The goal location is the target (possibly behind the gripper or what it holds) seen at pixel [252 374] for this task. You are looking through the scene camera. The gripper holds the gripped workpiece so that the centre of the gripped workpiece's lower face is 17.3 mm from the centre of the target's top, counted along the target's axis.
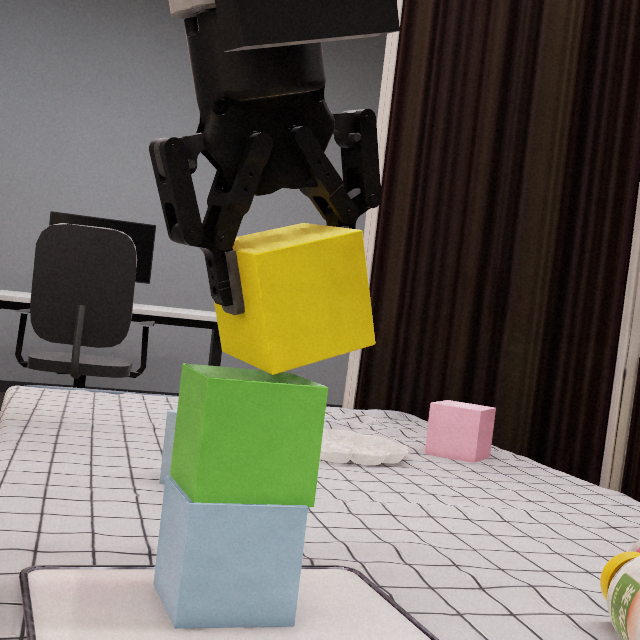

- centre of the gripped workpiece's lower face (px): (296, 348)
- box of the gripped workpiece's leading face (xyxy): [221, 325, 376, 375]
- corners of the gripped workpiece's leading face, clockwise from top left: (221, 352), (317, 325), (376, 344), (272, 375)
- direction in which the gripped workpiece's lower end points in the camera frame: [0.13, 0.96, 0.25]
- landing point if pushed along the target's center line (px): (293, 376)
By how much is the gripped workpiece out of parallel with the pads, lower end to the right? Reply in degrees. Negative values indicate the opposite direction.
0
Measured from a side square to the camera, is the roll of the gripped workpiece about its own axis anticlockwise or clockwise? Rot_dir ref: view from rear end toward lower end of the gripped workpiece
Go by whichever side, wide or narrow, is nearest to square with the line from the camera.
anticlockwise
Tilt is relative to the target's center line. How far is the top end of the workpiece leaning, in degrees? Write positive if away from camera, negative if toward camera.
-13°
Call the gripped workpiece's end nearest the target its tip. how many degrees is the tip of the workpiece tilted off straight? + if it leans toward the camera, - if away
-13°
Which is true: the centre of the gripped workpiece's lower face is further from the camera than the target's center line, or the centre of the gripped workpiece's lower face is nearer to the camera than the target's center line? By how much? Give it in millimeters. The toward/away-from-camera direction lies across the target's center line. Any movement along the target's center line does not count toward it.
Can't tell exactly from this view: somewhere between 9.0 mm further and 34.0 mm further. I'd look again from closer, or from another side.
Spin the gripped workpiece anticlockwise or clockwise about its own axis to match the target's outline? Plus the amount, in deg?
10 degrees clockwise
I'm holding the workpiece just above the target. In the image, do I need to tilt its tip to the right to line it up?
No
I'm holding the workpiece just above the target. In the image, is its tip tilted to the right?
Yes
